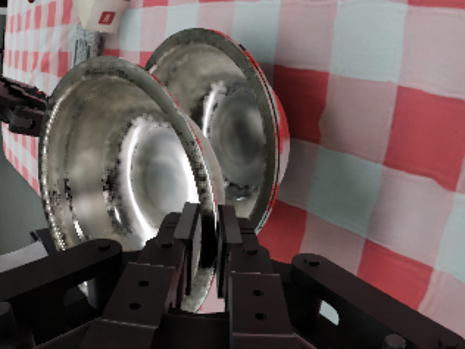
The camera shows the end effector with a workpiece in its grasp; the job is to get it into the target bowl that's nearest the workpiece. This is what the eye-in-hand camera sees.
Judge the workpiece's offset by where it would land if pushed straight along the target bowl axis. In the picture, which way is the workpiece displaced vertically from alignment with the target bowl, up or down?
Down
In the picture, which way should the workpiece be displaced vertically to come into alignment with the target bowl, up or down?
Up
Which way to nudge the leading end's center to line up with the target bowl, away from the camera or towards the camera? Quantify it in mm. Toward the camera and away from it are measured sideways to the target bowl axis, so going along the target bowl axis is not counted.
1.9 mm away
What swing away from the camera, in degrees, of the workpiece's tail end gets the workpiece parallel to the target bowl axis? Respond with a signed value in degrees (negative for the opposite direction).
11
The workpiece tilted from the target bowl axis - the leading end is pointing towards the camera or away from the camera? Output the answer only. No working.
away
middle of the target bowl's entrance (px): (187, 143)
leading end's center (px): (167, 183)
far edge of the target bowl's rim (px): (137, 153)
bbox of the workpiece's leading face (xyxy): [125, 117, 220, 246]
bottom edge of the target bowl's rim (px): (202, 244)
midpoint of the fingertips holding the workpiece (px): (208, 232)
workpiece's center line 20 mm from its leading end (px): (140, 191)
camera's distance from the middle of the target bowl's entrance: 22.4 cm
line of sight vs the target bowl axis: 53 deg
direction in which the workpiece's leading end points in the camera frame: [0.58, -0.13, 0.80]
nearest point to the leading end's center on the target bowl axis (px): (160, 146)
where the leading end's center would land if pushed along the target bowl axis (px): (194, 179)
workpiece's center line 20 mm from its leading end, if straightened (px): (135, 189)
